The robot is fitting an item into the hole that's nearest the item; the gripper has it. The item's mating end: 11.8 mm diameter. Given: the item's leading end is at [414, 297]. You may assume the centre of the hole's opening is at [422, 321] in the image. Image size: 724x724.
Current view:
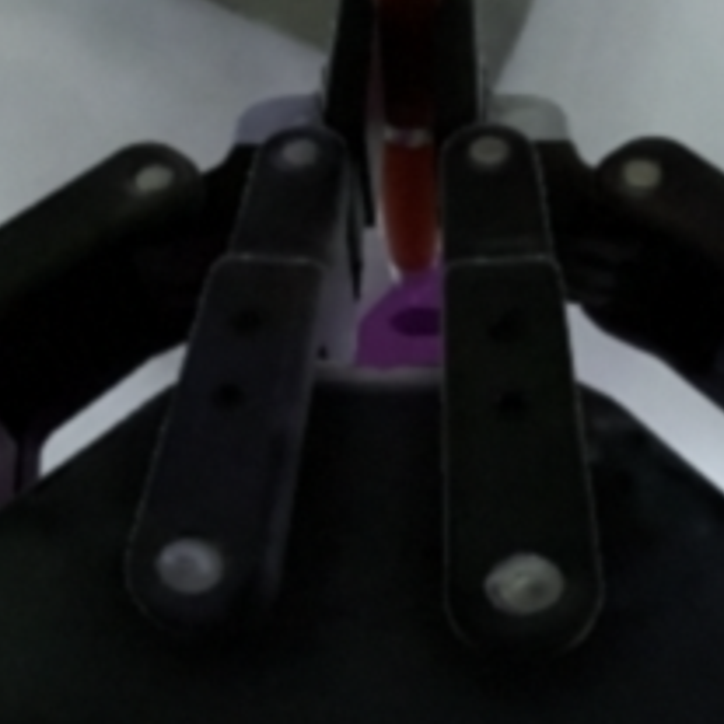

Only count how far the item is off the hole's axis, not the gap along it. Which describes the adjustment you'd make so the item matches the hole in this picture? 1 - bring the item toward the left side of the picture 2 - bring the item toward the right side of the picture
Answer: 2
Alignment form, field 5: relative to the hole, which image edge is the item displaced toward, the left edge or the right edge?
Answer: Left edge
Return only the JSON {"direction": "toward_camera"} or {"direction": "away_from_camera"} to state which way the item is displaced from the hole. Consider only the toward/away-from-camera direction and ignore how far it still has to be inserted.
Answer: {"direction": "away_from_camera"}
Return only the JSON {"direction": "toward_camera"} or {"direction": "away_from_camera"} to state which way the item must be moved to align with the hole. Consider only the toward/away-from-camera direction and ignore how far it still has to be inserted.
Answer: {"direction": "toward_camera"}
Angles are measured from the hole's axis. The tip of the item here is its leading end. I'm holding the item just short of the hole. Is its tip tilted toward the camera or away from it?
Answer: Away from the camera.
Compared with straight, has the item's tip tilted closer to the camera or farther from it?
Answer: Farther from the camera.
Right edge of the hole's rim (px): [456, 321]
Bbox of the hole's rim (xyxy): [389, 307, 456, 336]
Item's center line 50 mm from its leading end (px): [413, 136]
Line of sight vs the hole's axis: 62°
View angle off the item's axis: 36°
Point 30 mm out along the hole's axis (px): [424, 194]
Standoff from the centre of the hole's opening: 2.9 mm
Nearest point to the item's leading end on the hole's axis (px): [422, 310]
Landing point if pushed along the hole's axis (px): [413, 308]
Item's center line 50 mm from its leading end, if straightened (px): [415, 80]
